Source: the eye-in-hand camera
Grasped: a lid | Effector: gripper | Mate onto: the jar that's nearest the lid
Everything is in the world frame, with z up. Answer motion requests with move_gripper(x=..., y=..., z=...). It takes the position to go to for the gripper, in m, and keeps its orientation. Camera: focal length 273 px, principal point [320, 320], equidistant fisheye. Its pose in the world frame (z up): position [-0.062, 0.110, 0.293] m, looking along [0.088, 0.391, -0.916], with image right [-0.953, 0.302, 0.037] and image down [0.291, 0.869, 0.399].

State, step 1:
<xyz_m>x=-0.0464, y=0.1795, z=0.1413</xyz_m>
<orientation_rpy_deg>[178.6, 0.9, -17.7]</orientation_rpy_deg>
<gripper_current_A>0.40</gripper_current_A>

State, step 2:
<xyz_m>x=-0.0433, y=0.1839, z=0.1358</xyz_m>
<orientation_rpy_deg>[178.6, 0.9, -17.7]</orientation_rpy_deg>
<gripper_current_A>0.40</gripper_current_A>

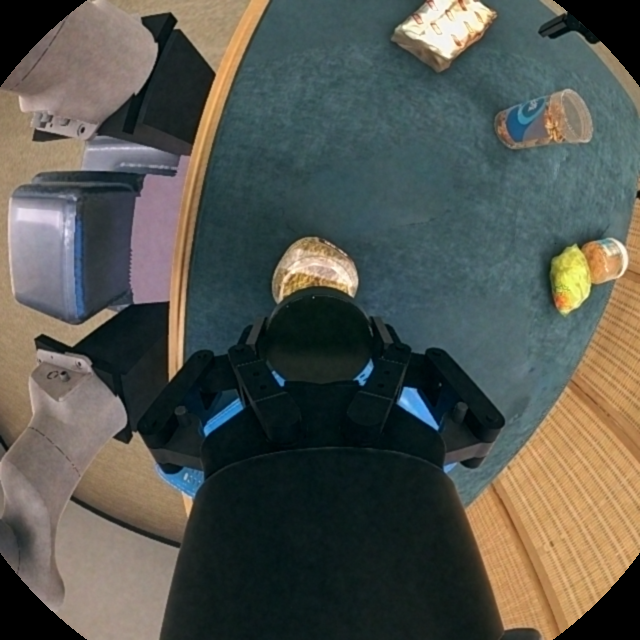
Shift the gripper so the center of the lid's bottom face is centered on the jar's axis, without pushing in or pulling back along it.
move_gripper(x=-0.0449, y=0.1765, z=0.1358)

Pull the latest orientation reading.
[178.6, 0.9, -17.7]

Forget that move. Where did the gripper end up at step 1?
x=-0.0464, y=0.1795, z=0.1413
